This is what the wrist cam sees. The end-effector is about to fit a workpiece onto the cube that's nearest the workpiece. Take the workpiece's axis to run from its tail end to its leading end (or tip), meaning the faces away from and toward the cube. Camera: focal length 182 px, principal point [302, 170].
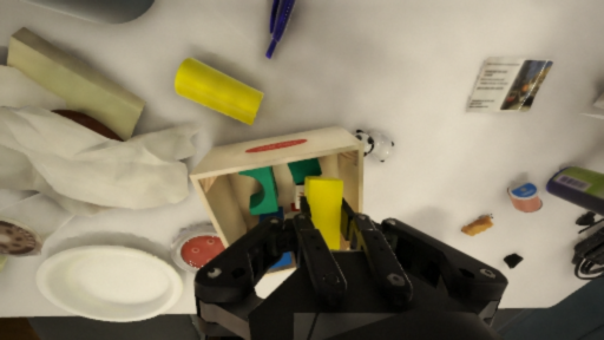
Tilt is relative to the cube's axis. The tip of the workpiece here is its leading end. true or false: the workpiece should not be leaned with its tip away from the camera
true
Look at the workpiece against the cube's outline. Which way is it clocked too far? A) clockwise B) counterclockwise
A
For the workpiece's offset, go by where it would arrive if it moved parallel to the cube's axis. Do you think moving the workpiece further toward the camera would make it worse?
No
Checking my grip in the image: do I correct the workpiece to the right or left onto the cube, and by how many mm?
Left, 5.0 mm
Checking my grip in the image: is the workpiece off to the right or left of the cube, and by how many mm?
Right, 5.0 mm
